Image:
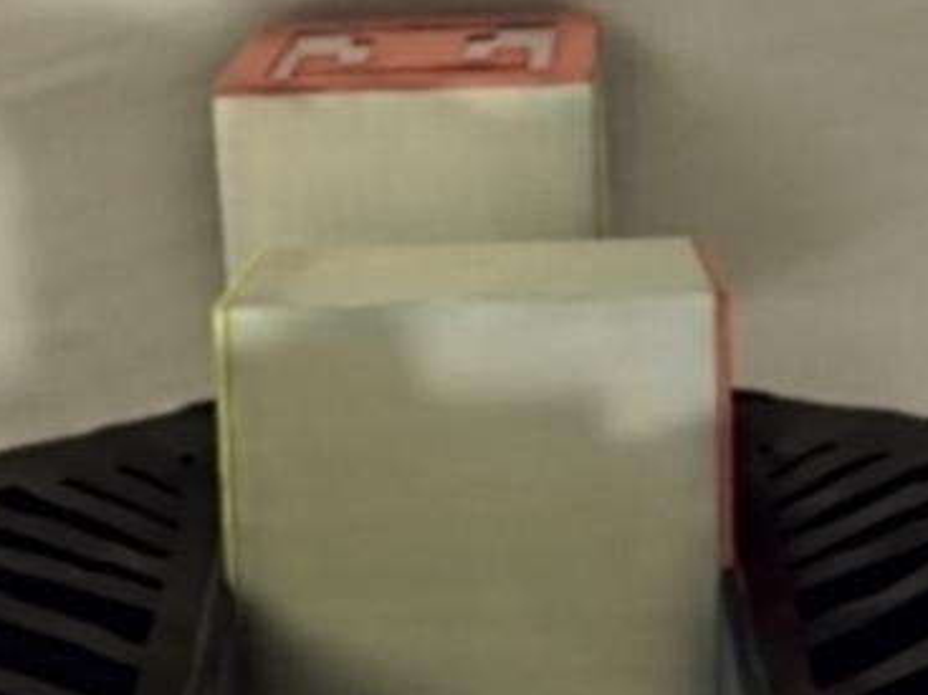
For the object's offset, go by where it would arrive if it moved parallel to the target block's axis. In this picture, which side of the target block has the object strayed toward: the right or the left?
It has strayed toward the right.
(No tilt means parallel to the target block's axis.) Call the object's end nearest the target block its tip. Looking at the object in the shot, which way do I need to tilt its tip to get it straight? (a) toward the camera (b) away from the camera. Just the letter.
a
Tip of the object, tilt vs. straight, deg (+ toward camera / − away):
-7°
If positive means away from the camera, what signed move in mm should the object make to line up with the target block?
-3.2 mm
